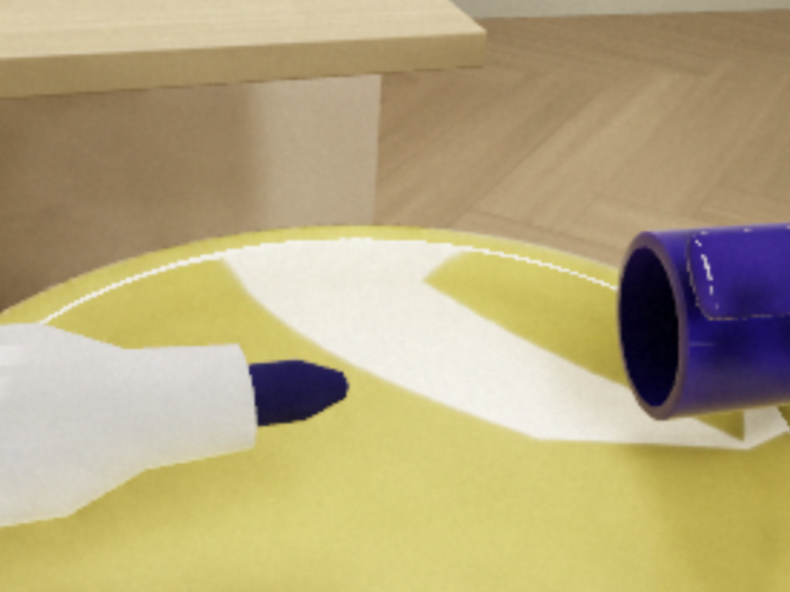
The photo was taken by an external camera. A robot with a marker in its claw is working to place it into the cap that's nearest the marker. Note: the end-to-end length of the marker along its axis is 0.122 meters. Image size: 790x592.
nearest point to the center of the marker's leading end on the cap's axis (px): (338, 357)
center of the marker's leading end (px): (349, 384)
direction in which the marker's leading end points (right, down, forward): [0.88, -0.14, 0.45]
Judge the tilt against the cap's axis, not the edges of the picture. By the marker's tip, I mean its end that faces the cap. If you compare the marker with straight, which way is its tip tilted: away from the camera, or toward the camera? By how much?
Away from the camera, 10 degrees
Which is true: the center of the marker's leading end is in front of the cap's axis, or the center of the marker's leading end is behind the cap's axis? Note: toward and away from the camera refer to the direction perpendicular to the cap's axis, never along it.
in front
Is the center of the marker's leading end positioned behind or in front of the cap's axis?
in front
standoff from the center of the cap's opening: 25.3 mm
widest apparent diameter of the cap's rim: 160 px
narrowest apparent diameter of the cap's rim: 58 px
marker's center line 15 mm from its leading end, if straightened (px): (126, 407)
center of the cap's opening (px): (647, 327)
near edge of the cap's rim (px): (678, 323)
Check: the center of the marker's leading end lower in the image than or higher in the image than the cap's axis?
lower
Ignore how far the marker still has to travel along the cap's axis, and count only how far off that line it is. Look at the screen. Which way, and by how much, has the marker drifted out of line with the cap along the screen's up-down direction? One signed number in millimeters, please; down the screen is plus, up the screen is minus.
+2.0 mm
